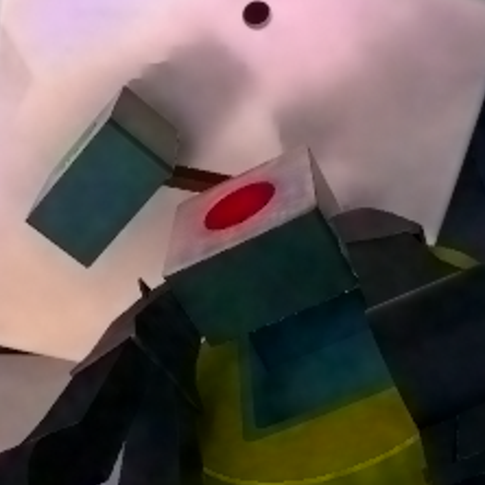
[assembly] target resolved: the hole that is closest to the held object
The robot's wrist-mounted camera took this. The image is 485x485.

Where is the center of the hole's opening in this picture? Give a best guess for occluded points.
(328, 346)

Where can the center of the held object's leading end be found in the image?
(280, 276)

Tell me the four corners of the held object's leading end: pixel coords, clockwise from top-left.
(217, 267), (343, 211), (360, 287), (209, 351)

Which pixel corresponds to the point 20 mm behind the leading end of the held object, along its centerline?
(241, 210)

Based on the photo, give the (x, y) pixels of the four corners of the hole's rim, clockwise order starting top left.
(247, 332), (390, 273), (428, 362), (255, 431)

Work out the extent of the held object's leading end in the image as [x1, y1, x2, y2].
[209, 211, 360, 351]

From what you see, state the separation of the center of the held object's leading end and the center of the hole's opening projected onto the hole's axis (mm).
13.6 mm

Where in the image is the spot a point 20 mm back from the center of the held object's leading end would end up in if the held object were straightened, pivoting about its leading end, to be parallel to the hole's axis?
(246, 207)

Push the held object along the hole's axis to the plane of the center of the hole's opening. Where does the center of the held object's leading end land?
(302, 320)

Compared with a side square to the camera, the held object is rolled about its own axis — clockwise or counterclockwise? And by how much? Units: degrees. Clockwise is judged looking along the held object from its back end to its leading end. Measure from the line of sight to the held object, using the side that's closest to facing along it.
Clockwise, 14°

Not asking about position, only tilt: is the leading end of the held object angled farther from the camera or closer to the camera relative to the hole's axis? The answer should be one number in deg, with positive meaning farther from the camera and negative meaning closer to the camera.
1

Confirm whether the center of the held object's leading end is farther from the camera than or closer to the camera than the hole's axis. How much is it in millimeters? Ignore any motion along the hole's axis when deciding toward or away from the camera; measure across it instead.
Farther, 15.8 mm
